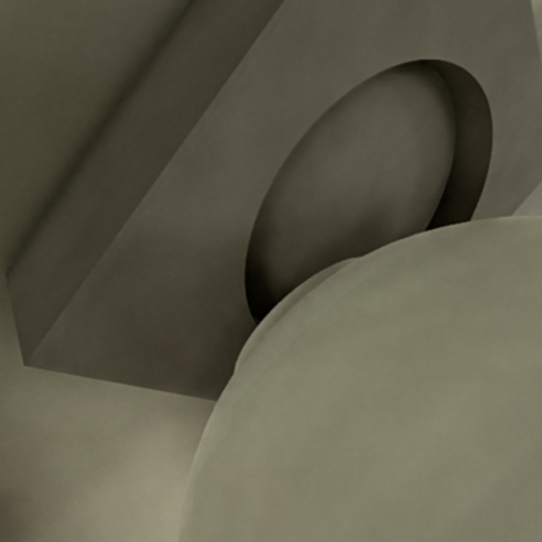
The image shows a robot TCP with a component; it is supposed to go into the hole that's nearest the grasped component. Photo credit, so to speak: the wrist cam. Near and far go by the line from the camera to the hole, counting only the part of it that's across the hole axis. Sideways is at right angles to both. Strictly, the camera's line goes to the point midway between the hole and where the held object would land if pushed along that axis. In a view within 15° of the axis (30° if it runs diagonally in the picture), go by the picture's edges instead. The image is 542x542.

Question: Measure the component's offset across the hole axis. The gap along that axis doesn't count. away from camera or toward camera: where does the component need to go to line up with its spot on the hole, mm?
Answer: away from camera, 2.3 mm

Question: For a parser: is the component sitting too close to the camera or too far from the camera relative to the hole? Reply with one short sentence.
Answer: It is too close to the camera.

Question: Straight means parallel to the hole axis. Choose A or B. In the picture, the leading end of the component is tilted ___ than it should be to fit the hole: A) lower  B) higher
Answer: B

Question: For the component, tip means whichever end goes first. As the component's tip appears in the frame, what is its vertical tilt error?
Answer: Tip tilted up

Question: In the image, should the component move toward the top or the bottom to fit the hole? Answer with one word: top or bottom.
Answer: top

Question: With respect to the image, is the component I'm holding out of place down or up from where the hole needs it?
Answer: down

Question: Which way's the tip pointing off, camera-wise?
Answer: Toward the camera.

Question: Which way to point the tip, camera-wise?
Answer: Away from the camera.
